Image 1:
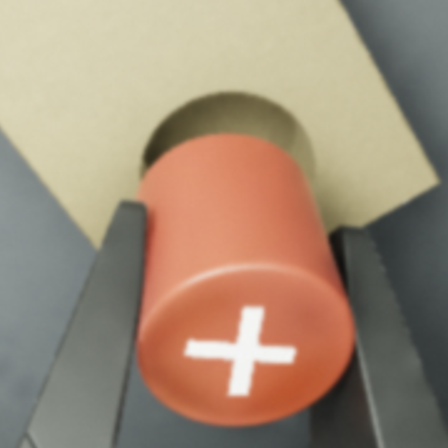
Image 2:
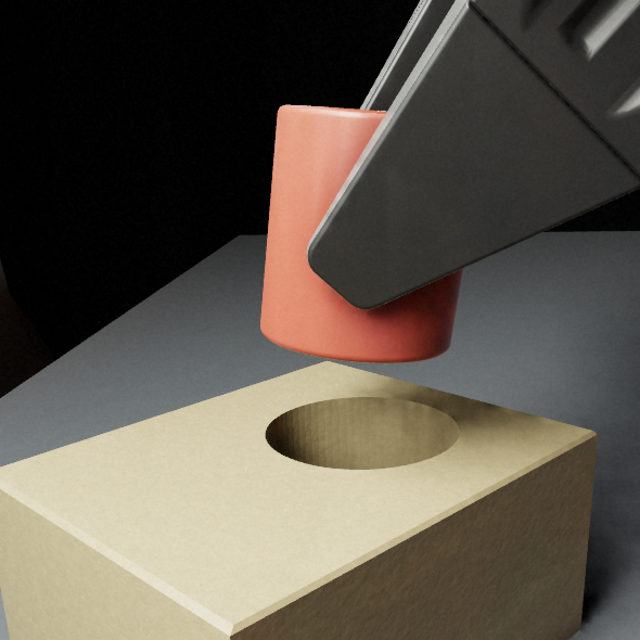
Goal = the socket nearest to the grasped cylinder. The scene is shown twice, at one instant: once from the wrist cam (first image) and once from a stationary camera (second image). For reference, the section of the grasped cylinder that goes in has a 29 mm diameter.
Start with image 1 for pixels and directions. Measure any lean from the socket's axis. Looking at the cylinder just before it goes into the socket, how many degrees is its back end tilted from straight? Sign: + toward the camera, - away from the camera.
-7°
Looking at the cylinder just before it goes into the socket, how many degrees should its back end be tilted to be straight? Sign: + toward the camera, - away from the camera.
+7°
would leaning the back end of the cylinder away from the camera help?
no
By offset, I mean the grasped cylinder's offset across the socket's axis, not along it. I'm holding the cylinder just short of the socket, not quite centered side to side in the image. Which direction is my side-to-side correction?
Rightward.
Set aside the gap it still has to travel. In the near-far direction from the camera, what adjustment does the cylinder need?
Move it farther from the camera.
